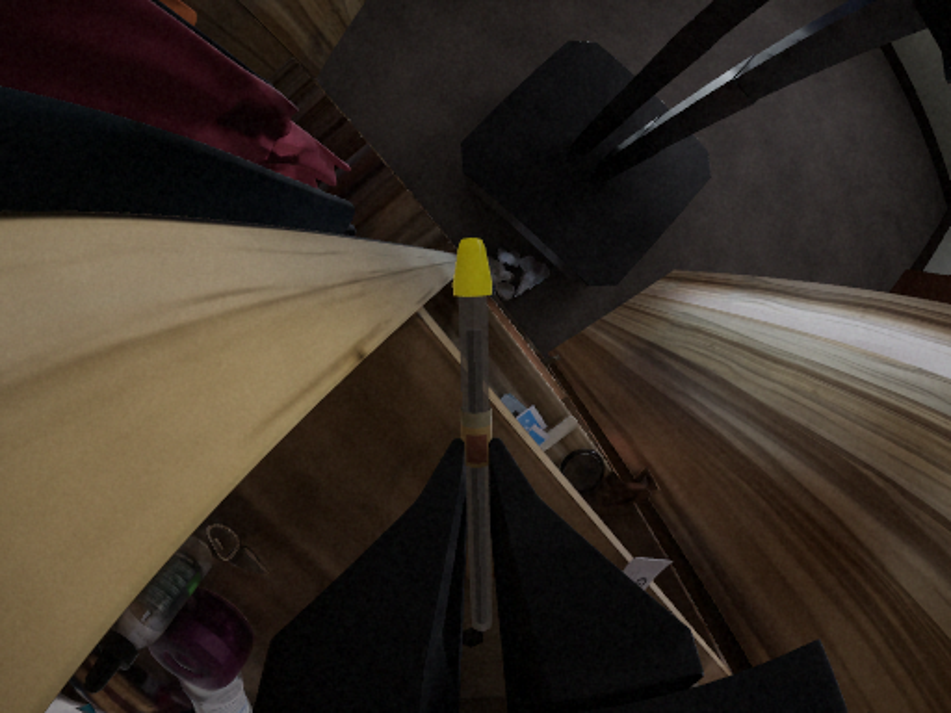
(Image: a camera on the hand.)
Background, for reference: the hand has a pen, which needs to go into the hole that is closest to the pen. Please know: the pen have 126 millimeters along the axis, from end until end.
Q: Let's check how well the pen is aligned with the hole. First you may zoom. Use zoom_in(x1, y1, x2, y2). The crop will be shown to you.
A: zoom_in(420, 510, 610, 700)
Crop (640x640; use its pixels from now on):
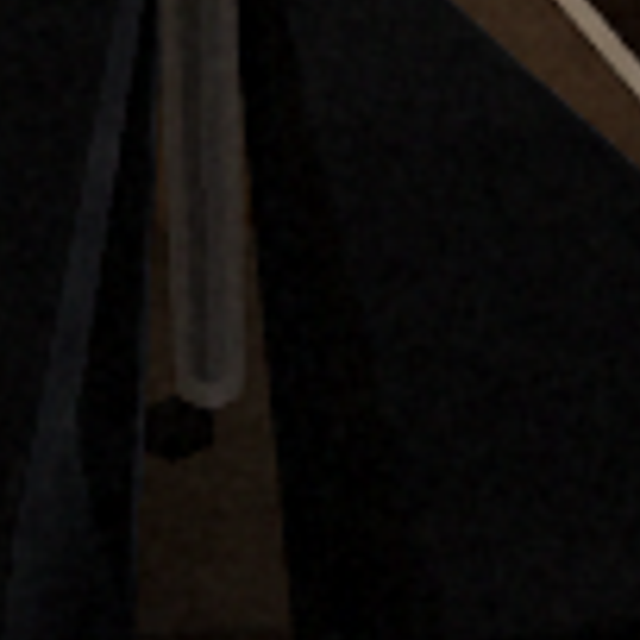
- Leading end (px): (209, 387)
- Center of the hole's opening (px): (173, 428)
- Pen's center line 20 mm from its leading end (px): (206, 263)
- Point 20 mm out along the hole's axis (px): (164, 318)
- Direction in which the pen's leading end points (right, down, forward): [0.03, 0.97, 0.24]
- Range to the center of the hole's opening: 16.9 cm
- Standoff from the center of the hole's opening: 13.4 mm
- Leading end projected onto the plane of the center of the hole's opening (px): (213, 457)
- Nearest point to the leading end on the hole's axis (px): (167, 357)
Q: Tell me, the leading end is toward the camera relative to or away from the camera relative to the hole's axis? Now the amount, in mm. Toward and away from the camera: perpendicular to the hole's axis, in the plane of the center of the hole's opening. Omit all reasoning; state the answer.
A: 4.8 mm toward
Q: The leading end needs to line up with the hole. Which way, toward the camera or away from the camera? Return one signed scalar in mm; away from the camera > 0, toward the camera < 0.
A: 4.8
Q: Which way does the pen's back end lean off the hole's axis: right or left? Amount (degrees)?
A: 1° right
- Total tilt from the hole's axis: 1°
